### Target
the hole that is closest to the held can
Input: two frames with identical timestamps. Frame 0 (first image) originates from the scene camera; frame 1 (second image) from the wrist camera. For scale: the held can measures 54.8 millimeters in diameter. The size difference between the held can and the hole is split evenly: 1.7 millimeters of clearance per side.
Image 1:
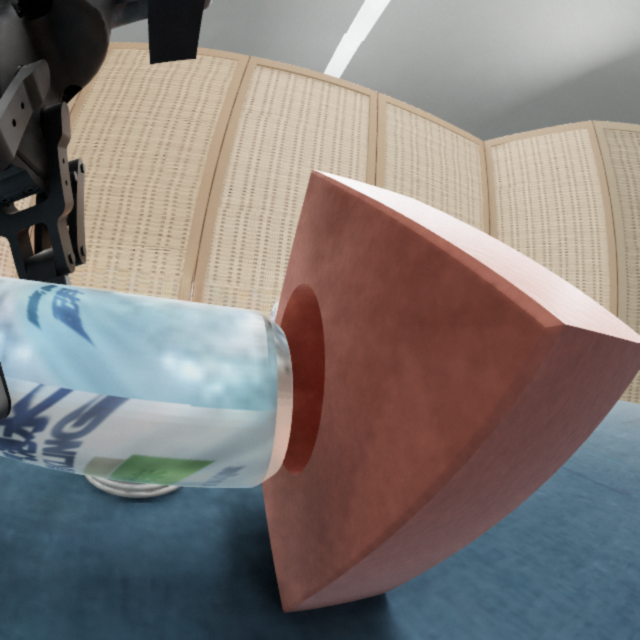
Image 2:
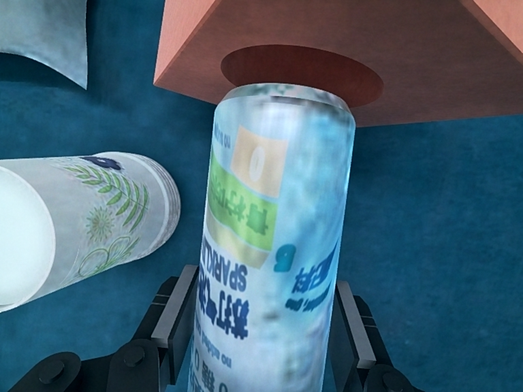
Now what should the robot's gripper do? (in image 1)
Tilt the held can's back end 4° to the far side, pivoting on its leading end. Move the held can 0.007 m toward the top of the picture and 0.005 m to the near side. Then guide it straight in.
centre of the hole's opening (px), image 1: (291, 378)
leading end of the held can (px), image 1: (269, 399)
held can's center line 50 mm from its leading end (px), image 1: (109, 385)
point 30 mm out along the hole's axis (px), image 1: (192, 370)
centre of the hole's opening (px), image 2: (299, 85)
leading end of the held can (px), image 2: (285, 104)
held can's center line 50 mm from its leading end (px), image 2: (271, 228)
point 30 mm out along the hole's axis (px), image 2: (284, 166)
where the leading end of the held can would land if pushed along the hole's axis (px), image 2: (288, 90)
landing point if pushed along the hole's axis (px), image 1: (286, 400)

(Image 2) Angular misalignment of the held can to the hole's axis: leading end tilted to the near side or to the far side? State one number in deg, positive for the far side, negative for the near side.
+1
